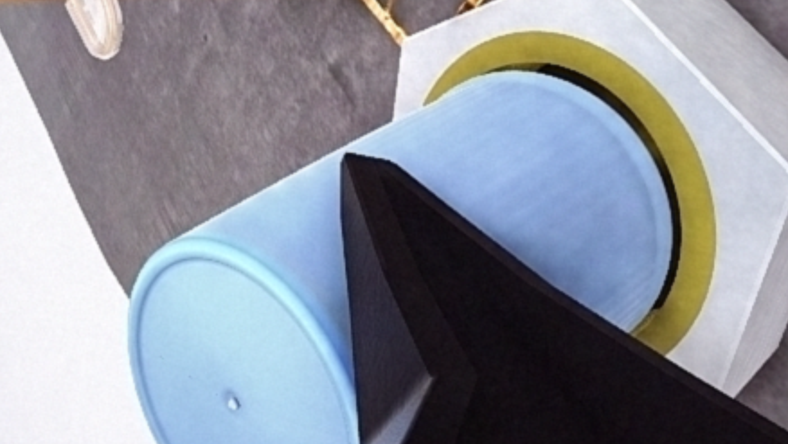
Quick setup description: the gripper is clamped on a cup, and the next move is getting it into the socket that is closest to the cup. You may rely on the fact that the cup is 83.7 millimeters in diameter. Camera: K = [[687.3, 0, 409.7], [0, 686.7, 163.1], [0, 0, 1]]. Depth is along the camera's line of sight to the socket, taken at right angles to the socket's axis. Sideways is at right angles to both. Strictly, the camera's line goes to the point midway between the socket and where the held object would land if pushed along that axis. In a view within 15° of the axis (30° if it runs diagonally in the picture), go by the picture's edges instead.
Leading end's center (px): (520, 217)
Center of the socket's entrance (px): (534, 211)
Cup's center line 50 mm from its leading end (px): (425, 279)
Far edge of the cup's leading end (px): (417, 263)
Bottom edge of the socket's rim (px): (597, 351)
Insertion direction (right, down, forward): [0.70, -0.20, 0.69]
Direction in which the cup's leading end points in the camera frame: [0.56, -0.22, 0.80]
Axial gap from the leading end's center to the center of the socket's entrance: 7.8 mm
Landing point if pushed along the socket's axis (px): (536, 211)
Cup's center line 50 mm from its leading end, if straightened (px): (395, 270)

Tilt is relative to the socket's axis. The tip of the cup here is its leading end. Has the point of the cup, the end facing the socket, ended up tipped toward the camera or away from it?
Away from it

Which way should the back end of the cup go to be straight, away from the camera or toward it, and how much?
Away from the camera, 9 degrees.

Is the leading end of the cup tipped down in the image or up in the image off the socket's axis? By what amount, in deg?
Up, 5°

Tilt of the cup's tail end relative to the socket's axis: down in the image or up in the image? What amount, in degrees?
Down, 5°
